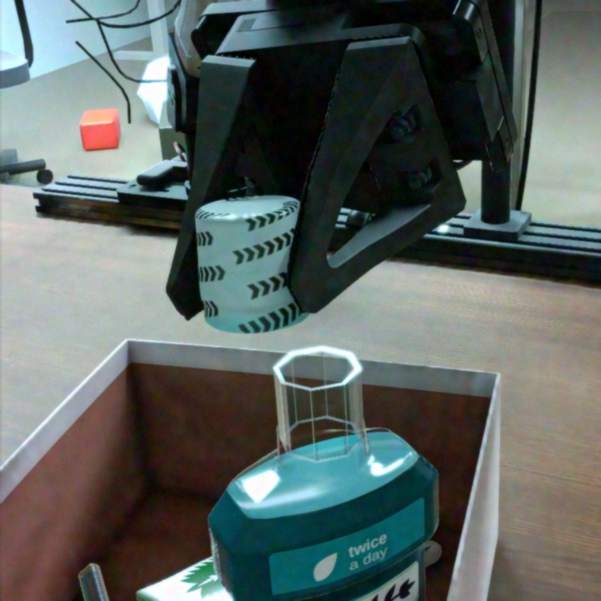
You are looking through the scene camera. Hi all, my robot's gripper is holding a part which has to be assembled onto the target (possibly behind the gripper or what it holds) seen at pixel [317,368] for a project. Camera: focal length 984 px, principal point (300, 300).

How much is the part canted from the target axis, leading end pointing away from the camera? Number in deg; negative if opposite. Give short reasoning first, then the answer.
Leading end at (258, 316)
30 mm back along its center line: (249, 218)
If it were straight, that would be at (250, 222)
The difference has a component of 5.0 px farther from the camera
At about 1.21 px/mm, that's 5.0 / 1.21 = 4.1 mm
Its top leans asin(4.1 / 30) = 8° that way, so its leading end points closer to the camera
=> -8
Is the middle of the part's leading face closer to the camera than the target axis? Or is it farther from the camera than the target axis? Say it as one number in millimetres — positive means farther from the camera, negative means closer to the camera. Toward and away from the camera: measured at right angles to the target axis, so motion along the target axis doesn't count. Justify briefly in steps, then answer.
Leading end at (258, 316), target at (317, 368)
Gap along the axis ≈ 16.5 mm
Pushed straight on, it lands at (263, 364)
Its miss has a component of 7.7 px farther from the camera
Scale that way ≈ 1.6 px/mm
Offset = 7.7 / 1.6 = 4.8 mm
=> 4.8
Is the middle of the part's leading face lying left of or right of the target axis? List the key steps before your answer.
Leading end at (258, 316), target at (317, 368)
Gap along the axis ≈ 16.5 mm
Pushed straight on, it lands at (263, 364)
Its miss has a component of 53.3 px left
Scale that way ≈ 3.3 px/mm
Offset = 53.3 / 3.3 = 16.2 mm
=> Left
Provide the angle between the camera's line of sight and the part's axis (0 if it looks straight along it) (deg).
72°
